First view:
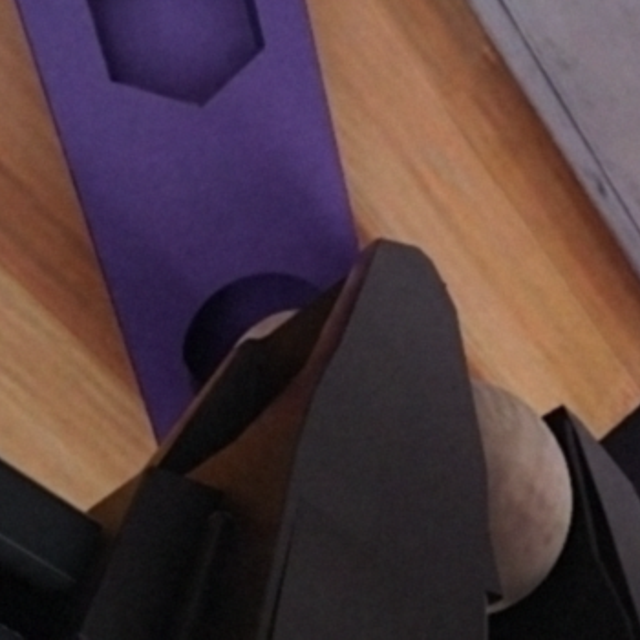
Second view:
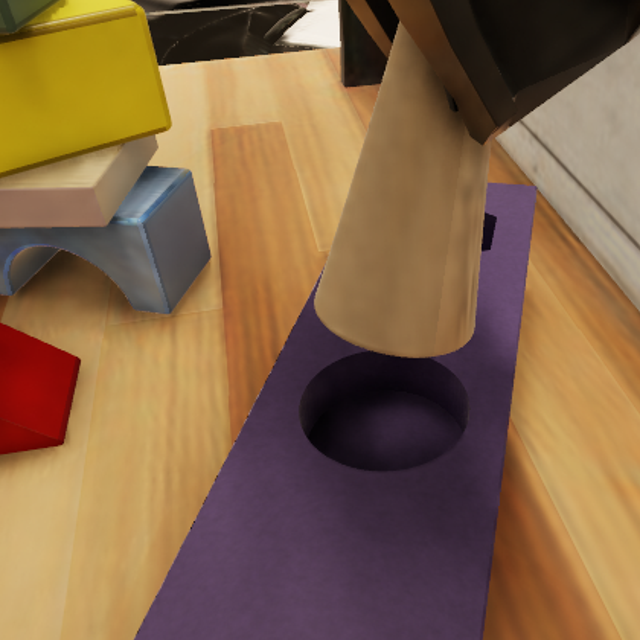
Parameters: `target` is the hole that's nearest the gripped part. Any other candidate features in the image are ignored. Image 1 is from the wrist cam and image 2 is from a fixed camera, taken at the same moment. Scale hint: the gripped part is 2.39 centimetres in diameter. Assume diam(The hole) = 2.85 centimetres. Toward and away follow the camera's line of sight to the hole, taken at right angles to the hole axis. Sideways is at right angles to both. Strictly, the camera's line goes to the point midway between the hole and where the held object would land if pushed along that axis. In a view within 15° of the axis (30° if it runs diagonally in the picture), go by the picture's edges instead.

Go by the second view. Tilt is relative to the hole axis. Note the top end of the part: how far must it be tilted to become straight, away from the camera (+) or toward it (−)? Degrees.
-10°
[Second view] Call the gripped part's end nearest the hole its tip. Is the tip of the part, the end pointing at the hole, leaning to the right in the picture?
No
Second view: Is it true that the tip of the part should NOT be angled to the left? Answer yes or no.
yes
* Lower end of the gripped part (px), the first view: (295, 387)
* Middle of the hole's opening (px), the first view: (266, 350)
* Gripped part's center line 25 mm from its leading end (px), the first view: (356, 425)
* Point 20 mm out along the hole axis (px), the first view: (288, 400)
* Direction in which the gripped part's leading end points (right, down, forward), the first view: [-0.41, 0.04, 0.91]
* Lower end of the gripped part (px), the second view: (393, 316)
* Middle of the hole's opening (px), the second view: (384, 404)
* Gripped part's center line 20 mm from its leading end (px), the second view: (420, 182)
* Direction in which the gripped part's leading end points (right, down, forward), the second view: [-0.16, 0.81, 0.56]
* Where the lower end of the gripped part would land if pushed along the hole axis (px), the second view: (395, 403)
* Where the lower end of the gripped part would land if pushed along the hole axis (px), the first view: (274, 342)
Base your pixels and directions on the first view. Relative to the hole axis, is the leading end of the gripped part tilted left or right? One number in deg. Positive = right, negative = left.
-10
